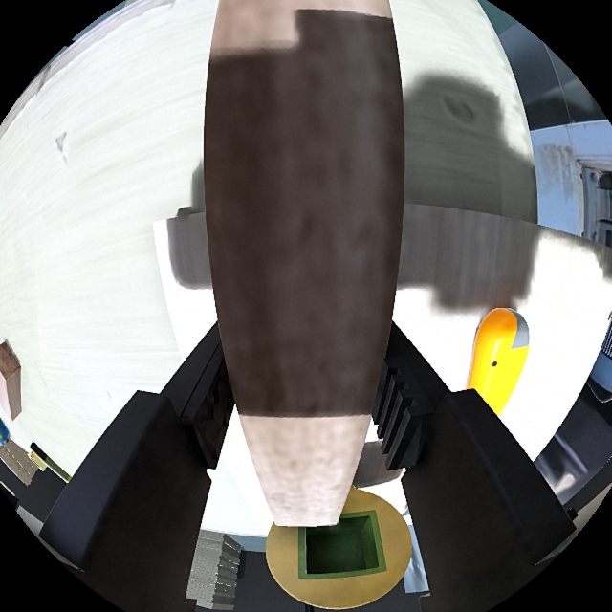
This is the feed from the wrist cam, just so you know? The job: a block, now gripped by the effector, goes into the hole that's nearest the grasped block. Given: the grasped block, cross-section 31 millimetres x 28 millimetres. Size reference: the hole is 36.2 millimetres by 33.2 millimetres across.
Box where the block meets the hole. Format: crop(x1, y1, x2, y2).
crop(200, 332, 480, 612)
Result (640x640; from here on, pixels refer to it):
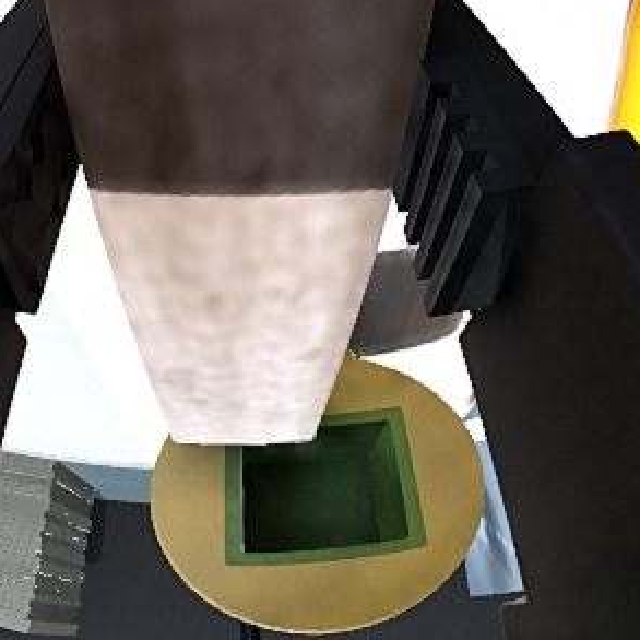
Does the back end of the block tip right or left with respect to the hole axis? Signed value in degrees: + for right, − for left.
1.0
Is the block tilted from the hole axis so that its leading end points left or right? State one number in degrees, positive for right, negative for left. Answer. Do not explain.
-1.0
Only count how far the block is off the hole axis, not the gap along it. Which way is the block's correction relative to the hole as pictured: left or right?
Right
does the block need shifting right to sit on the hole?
yes
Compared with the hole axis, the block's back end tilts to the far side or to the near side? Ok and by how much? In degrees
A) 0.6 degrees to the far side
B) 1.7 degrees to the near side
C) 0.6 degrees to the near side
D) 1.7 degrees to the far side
B
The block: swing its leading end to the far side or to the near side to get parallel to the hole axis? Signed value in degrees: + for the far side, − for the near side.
-1.7
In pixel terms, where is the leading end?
x=242, y=392
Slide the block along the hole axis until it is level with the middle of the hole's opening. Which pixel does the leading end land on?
x=243, y=405
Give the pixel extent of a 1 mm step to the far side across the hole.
3.7
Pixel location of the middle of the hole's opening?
x=321, y=486
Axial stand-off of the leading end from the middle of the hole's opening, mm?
Can't tell exactly from nearly end-on: about 0 to 14 mm. A side view would help.
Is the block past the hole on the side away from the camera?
Yes
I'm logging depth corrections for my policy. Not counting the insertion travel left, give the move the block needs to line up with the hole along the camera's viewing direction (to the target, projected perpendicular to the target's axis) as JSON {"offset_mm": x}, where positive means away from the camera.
{"offset_mm": -21}
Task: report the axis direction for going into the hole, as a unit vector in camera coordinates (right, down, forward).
[0.02, 0.93, 0.37]
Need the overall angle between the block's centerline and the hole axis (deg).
2.0 degrees
